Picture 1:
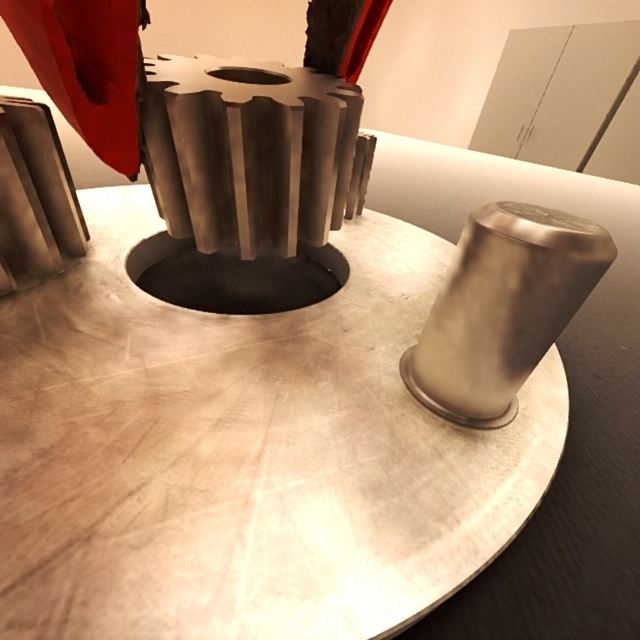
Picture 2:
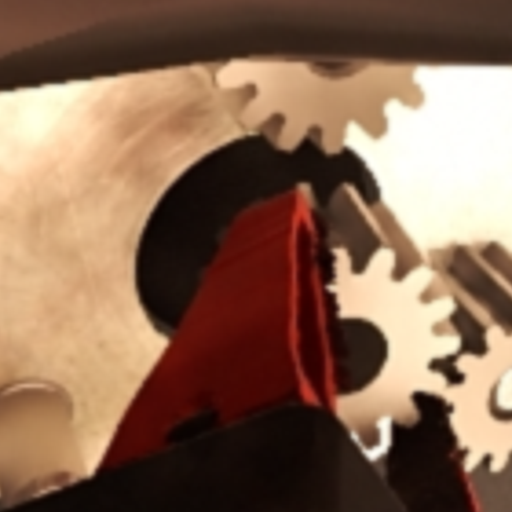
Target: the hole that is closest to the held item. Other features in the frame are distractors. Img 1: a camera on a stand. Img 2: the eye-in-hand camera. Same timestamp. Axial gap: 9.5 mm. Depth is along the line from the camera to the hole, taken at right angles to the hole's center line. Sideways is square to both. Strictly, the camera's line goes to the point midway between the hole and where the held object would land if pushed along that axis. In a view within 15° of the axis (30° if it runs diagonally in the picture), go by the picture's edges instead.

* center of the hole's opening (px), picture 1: (246, 255)
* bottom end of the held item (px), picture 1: (256, 209)
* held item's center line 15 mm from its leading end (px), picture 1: (252, 140)
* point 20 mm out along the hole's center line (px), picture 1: (245, 164)
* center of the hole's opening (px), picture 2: (266, 250)
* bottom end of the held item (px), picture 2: (308, 283)
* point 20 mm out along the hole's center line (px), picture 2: (307, 305)
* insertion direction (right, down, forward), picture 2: [-0.45, -0.43, 0.78]
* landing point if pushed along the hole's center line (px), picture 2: (289, 258)
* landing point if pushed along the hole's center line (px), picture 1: (255, 246)

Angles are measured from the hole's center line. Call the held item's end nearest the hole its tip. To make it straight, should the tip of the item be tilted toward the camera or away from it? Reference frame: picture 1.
The tip should be tilted 11° toward the camera.

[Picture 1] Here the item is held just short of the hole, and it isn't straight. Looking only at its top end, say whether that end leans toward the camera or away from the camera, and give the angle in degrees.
Toward the camera, 11°

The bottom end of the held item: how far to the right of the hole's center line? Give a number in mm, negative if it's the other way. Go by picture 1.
2.4

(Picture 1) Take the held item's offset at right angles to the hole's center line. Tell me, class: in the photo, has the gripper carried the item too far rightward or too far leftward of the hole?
It has carried it too far rightward.

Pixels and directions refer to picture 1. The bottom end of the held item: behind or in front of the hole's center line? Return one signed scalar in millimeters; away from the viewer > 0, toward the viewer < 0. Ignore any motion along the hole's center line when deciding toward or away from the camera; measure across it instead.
5.3

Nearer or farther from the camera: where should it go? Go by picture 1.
nearer

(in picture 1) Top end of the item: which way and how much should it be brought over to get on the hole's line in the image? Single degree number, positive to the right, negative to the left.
3°

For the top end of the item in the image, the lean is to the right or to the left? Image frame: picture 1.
left
